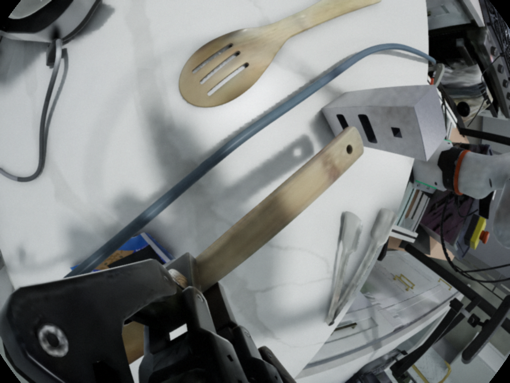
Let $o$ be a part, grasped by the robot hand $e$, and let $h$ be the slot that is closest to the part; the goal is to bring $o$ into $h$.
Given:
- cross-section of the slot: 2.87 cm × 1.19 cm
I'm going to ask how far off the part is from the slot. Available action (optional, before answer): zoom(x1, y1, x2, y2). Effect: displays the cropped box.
zoom(280, 90, 410, 220)
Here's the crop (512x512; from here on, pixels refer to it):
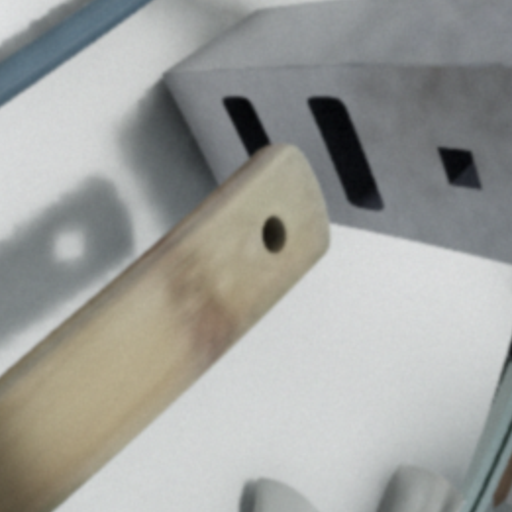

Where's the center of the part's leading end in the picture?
[307, 186]

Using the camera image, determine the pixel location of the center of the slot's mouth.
[346, 154]

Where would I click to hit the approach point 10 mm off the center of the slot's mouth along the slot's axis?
[318, 177]

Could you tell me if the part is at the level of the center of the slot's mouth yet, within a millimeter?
no

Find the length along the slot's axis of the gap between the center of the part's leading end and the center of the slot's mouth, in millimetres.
14.8

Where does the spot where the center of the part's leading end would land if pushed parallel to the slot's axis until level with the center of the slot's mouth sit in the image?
[349, 151]

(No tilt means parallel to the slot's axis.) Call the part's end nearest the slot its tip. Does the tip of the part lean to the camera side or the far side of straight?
It leans to the far side, by 12°.

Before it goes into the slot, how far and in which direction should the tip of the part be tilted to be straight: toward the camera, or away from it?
12° toward the camera
